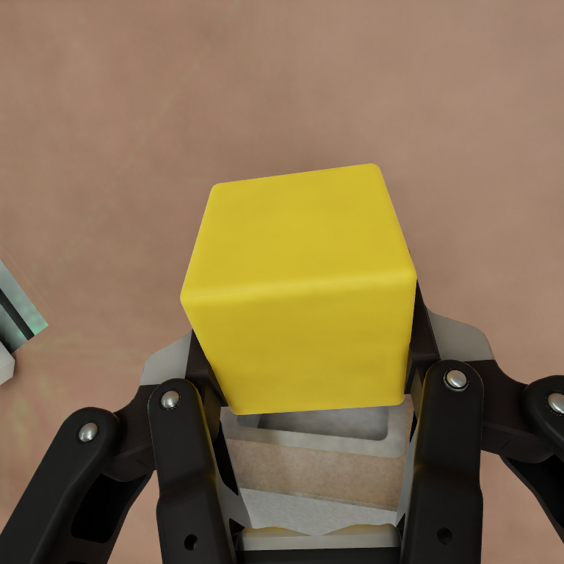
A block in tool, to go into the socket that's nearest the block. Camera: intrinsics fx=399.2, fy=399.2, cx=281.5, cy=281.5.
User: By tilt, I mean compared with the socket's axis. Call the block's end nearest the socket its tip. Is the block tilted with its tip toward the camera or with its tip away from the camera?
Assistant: It's tilted 8° with its tip away from the camera.
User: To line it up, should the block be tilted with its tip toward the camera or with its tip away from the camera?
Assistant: Tilt it 8° with its tip toward the camera.
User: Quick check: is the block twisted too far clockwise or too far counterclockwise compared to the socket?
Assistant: counterclockwise
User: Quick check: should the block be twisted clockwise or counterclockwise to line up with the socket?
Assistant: clockwise
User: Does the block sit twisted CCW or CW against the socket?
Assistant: It sits twisted 11° CCW.
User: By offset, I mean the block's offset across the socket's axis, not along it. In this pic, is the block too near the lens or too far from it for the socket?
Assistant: Too near
